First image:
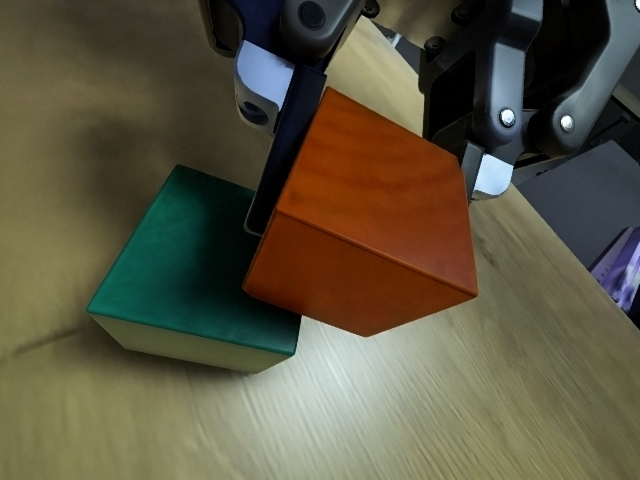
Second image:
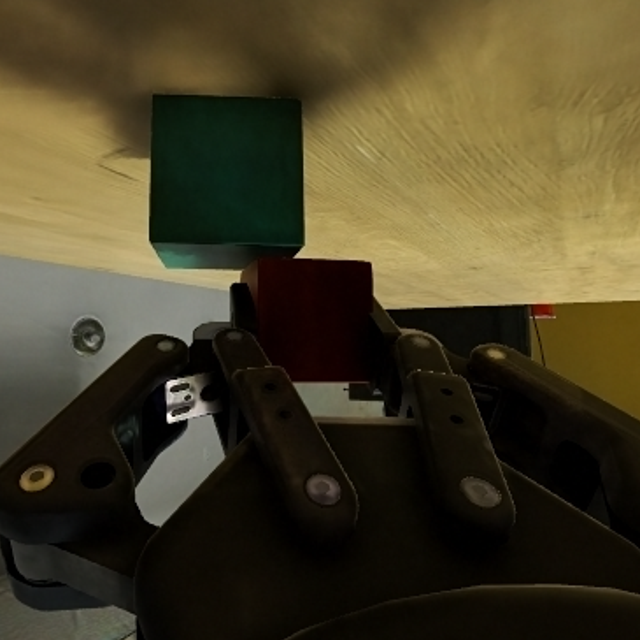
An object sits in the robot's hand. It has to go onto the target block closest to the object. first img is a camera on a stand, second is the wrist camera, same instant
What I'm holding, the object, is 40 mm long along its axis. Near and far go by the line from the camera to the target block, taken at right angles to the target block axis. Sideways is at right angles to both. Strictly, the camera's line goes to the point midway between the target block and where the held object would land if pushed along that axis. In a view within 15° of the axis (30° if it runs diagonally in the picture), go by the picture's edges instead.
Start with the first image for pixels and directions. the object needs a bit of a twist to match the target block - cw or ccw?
ccw
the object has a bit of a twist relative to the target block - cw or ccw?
cw
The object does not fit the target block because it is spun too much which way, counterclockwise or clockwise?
clockwise
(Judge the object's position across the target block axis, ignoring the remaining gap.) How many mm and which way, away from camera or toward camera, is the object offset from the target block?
10.6 mm away from the camera.
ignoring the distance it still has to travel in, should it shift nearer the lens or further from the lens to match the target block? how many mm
nearer the lens, 10.6 mm
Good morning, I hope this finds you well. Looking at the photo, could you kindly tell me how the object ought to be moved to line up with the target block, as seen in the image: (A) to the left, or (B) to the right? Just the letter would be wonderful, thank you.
A
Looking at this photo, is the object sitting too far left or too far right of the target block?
It's sitting too far right.
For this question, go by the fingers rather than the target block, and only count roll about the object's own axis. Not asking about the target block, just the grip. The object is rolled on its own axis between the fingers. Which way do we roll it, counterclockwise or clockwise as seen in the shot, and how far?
Counterclockwise, 6°
